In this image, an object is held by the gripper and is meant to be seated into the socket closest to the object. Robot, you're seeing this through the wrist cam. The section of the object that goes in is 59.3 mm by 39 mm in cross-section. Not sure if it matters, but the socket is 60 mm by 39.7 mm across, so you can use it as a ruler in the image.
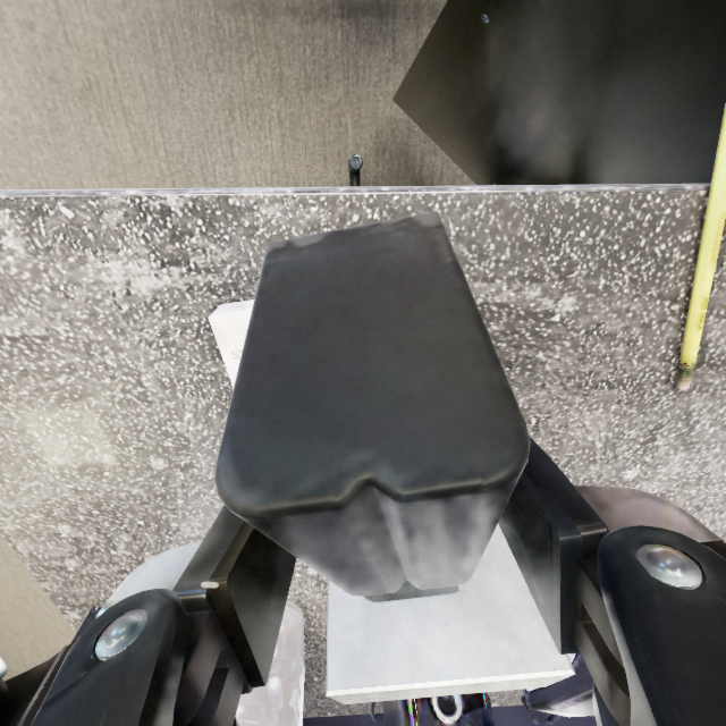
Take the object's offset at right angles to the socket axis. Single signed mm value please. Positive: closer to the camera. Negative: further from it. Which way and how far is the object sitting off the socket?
8

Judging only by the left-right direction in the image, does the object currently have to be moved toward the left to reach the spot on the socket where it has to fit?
No

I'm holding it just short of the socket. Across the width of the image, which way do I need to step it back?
To the right.

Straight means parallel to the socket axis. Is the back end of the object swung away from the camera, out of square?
No

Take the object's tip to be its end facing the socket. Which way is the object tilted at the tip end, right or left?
Right
